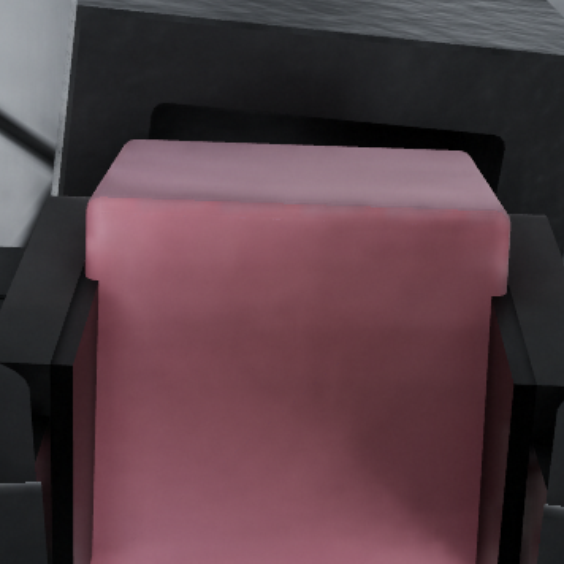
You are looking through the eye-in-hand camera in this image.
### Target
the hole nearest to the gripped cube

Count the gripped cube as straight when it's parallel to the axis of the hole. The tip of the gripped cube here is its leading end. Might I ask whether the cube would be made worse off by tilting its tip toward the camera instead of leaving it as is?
No
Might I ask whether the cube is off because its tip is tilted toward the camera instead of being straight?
No
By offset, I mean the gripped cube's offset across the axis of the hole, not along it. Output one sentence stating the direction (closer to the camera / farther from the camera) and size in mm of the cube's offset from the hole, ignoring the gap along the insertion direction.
The cube is 2.9 mm closer to the camera.
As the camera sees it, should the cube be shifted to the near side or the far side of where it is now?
the far side
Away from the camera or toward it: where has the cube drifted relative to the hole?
Toward it
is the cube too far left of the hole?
yes
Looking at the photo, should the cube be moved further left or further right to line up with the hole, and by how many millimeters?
Further right, 2.3 mm
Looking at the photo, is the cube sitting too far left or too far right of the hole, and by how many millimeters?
Too far left, 2.3 mm
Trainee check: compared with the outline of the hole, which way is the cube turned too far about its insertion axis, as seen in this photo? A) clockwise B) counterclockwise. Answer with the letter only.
B
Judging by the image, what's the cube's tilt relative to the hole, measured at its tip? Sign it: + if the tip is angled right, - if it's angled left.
3°
